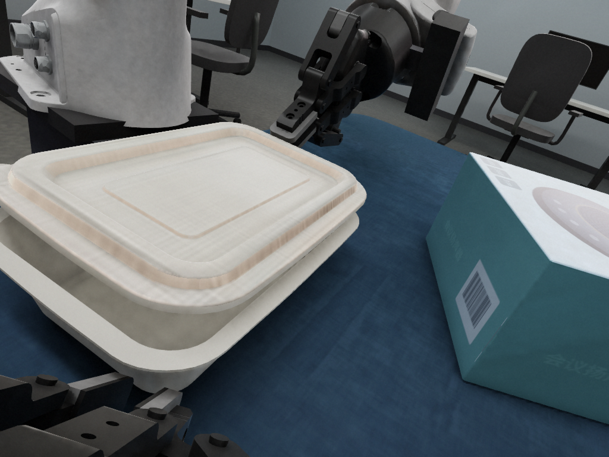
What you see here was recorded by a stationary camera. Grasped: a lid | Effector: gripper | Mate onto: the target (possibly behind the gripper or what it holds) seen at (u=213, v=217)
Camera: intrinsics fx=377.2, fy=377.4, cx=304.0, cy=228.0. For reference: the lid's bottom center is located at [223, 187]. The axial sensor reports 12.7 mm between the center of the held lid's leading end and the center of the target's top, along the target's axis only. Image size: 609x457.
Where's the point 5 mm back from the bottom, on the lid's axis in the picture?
[225, 179]
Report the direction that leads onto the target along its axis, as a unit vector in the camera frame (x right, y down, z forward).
[-0.25, 0.83, 0.50]
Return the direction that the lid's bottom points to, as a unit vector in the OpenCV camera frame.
[-0.27, 0.83, 0.50]
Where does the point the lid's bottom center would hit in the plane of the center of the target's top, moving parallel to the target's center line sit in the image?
[220, 206]
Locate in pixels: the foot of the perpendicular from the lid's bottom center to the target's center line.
[216, 197]
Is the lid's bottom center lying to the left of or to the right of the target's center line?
right
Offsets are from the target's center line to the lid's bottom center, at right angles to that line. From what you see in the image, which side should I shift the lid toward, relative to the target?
The left
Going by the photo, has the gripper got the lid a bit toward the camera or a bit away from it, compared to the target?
A bit away from the camera, 12.8 mm.
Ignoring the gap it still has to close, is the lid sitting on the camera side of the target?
No
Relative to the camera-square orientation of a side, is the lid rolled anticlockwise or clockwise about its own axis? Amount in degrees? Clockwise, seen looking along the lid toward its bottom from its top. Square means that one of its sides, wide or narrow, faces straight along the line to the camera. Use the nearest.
clockwise, 35 degrees
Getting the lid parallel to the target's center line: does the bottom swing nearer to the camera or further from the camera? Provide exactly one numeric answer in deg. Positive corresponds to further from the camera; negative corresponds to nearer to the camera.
0
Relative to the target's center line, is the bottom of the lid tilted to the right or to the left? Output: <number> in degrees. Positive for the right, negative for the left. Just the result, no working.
-1
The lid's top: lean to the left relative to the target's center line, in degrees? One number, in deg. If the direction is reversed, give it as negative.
-1
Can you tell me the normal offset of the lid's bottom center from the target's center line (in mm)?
13.1 mm
